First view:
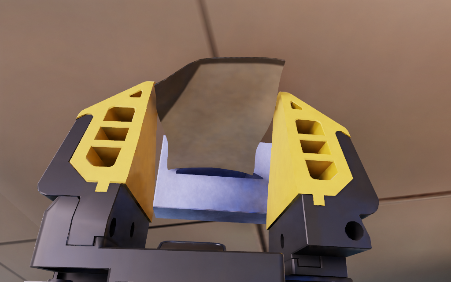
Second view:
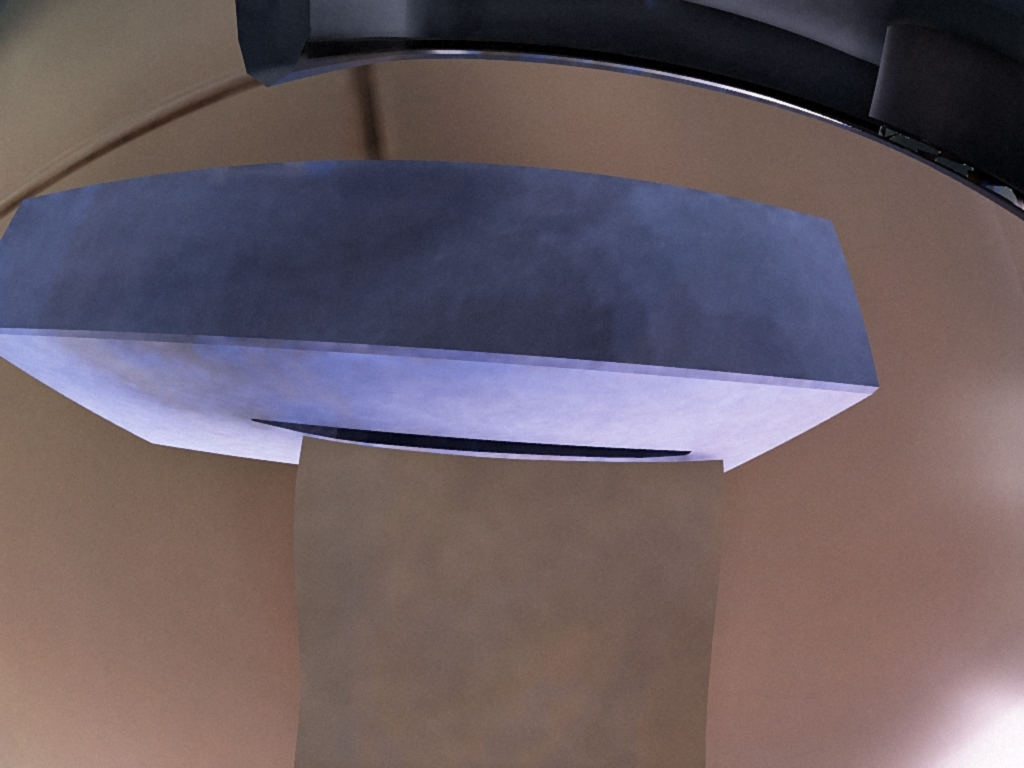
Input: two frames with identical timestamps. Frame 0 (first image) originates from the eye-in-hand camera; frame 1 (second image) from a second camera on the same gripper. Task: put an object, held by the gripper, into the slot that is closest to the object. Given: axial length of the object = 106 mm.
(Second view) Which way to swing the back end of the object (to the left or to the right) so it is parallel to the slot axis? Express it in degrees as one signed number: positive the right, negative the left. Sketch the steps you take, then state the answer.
Leading end at (517, 452)
30 mm back along its center line: (502, 683)
If it were straight, that would be at (504, 682)
The difference has a component of 2.5 px to the left
At about 8.17 px/mm, that's 2.5 / 8.17 = 0.3 mm
Its back end leans asin(0.3 / 30) = 1° that way, so its leading end points to the right
Answer: 1
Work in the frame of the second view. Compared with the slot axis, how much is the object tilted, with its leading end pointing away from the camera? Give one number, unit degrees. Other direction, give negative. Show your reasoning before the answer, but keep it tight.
Leading end at (517, 452)
30 mm back along its center line: (502, 683)
If it were straight, that would be at (504, 682)
The difference has a component of 0.9 px nearer to the camera
At about 1.73 px/mm, that's 0.9 / 1.73 = 0.5 mm
Its back end leans asin(0.5 / 30) = 1° that way, so its leading end points further from the camera
Answer: 1
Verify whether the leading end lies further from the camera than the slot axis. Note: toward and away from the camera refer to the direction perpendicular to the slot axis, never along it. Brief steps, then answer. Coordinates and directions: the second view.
The second view: leading end at (517, 452), slot at (467, 445)
The first view: leading end at (210, 169), slot at (220, 171)
Let g be the gap along the axis, d the offset away from the second view's camera, and s the offset to the right in the second view
s ≈ 6.5 mm
In the second view it looks 0.4 mm out along the axis: 0.97 g + 0.25 d - 0.01 s = 0.4
In the first view it looks 0.3 mm out along the axis: 0.44 g + 0.89 d - 0.11 s = 0.3
Solving: g = 0.2 mm, d = 1.0 mm
Answer: Yes
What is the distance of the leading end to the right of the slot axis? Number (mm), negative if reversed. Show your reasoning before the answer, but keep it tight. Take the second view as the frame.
Leading end at (517, 452), slot at (467, 445)
Gap along the axis ≈ 0.2 mm
Pushed straight in, it lands at (517, 450)
Its miss has a component of 50.2 px to the right
Scale that way ≈ 7.69 px/mm
Offset = 50.2 / 7.69 = 6.5 mm
Answer: 6.5
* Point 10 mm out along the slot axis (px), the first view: (221, 165)
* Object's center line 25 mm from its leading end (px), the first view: (212, 152)
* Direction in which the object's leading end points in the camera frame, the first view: [-0.10, 0.50, 0.86]
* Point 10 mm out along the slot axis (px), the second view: (461, 522)
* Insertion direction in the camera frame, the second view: [0.05, -0.93, 0.37]
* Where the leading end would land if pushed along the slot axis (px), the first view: (210, 170)
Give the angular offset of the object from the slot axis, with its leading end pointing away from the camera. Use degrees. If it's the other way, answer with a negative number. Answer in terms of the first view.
1
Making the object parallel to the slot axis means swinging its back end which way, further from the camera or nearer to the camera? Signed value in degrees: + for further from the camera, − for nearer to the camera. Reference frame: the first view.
1
